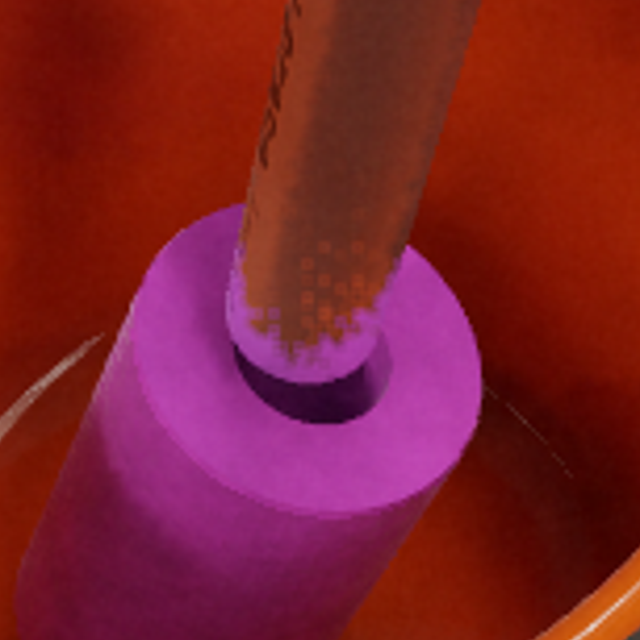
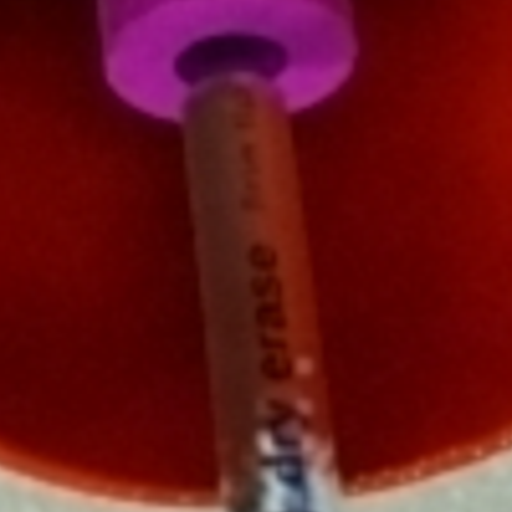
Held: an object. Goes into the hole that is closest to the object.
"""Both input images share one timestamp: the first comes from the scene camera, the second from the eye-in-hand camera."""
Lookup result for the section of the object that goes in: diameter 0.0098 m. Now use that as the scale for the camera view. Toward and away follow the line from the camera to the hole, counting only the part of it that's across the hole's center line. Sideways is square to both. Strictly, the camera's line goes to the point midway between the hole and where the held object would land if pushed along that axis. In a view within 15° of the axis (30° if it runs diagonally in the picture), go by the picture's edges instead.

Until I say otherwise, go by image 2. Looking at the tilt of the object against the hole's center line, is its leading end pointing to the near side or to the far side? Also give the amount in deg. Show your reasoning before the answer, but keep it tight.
If it were straight, the object would be seen about 59° from end-on
It's seen about 51° from end-on
Its tail end leans 59 - 51 = 8° to the near side, so its leading end points to the far side
Final answer: 8° to the far side
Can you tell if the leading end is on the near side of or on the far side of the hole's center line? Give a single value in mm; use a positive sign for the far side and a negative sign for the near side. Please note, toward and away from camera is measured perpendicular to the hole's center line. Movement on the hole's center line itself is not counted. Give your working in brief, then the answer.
Image 2: leading end at [232, 100], hole at [231, 63]
Image 1: leading end at [301, 320], hole at [312, 352]
Let g be the gap along the axis, d the offset away from image 2's camera, and s the offset to the right in image 2
s ≈ -0.3 mm
In image 2 it looks 3.5 mm out along the axis: 0.85 g + 0.52 d = 3.5
In image 1 it looks -1.6 mm across the axis (right is positive): 0.73 d - 0.69 s = -1.6
Solving: g = 5.6 mm, d = -2.5 mm
Final answer: -2.5
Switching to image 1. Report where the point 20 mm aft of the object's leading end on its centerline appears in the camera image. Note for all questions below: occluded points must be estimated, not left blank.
[344, 154]
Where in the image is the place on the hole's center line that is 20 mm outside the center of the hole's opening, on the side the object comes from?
[401, 190]
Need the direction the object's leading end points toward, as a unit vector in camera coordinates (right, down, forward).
[-0.25, 0.33, 0.91]
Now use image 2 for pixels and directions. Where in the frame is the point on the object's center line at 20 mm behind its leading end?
[255, 275]
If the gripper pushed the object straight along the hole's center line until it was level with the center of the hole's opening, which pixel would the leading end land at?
[226, 50]
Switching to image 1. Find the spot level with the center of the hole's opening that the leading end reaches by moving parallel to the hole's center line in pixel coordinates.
[279, 362]
